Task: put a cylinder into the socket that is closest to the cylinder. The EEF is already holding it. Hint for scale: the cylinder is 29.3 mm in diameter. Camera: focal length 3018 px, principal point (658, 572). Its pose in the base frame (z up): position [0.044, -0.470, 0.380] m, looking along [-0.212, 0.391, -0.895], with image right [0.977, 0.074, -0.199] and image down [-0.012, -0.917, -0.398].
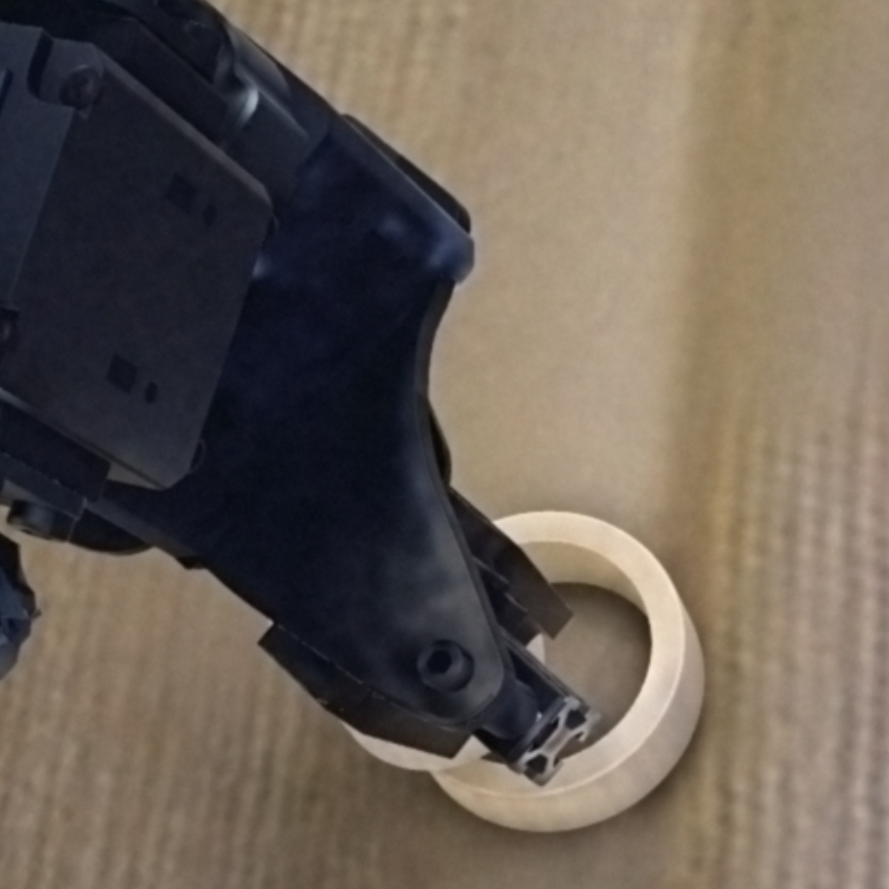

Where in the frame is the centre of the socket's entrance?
(532, 650)
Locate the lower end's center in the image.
(439, 669)
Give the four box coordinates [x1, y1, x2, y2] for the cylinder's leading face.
[335, 571, 544, 770]
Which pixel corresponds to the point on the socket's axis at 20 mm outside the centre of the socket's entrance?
(495, 592)
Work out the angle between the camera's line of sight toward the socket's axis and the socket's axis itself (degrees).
26°
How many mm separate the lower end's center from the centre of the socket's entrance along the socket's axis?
1 mm
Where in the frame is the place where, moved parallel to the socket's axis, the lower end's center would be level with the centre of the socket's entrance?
(442, 673)
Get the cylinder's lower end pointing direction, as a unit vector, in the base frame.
[0.01, -0.02, -1.00]
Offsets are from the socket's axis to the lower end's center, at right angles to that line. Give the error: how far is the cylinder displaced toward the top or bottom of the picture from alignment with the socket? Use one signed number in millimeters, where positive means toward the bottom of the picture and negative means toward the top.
+2 mm
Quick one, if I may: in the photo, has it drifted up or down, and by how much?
Down, 2 mm
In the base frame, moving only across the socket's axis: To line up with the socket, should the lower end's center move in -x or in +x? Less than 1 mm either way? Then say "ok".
+x
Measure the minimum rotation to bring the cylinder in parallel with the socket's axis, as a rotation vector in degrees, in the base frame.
[1, 1, 0]
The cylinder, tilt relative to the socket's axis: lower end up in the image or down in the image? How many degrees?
down, 1°
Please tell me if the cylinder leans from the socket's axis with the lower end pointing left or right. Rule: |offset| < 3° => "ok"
ok
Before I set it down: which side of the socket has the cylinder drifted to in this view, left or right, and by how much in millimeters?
Left, 12 millimeters
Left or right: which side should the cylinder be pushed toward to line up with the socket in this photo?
right
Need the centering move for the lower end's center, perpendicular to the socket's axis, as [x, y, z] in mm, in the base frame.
[12.3, 3.3, 0.0]
